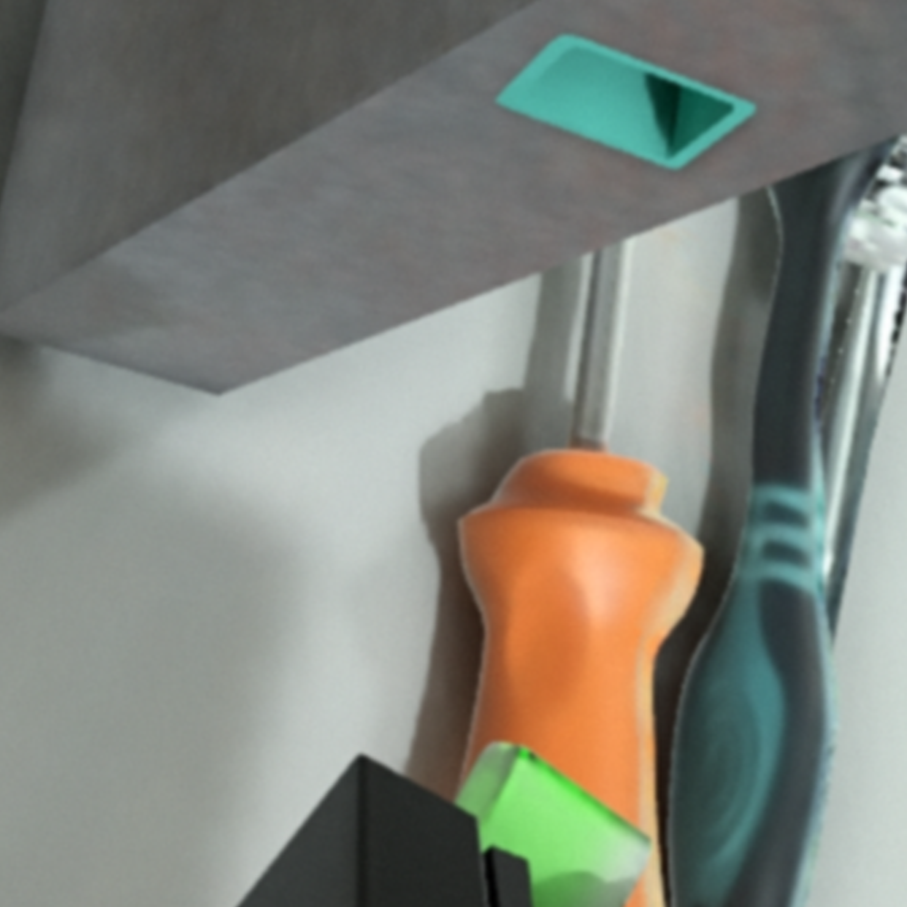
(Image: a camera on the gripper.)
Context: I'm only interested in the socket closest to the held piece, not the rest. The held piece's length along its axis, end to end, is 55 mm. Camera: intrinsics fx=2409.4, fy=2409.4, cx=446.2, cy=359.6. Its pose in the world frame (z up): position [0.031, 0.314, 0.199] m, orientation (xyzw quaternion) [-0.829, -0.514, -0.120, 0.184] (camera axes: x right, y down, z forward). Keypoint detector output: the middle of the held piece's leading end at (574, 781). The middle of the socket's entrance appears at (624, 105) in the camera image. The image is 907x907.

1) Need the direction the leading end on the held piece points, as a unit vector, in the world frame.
[-0.54, 0.83, 0.11]
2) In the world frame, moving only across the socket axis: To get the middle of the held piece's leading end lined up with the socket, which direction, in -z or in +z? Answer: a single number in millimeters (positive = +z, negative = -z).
-0.6
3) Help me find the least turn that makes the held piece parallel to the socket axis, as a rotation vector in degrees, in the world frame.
[-4, -5, 18]
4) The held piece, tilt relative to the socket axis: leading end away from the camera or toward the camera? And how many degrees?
2° away
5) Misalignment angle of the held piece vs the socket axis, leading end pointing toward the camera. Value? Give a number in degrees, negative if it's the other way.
-2
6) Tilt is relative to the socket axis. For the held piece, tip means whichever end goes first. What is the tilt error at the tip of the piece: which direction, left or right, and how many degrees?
Right, 19°
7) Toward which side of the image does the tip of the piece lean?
Right
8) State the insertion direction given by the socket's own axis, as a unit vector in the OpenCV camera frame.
[0.17, -0.95, 0.26]
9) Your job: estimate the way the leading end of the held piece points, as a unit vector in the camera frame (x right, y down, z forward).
[0.48, -0.84, 0.26]
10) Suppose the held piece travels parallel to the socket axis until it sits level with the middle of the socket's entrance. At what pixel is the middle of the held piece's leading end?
(675, 117)
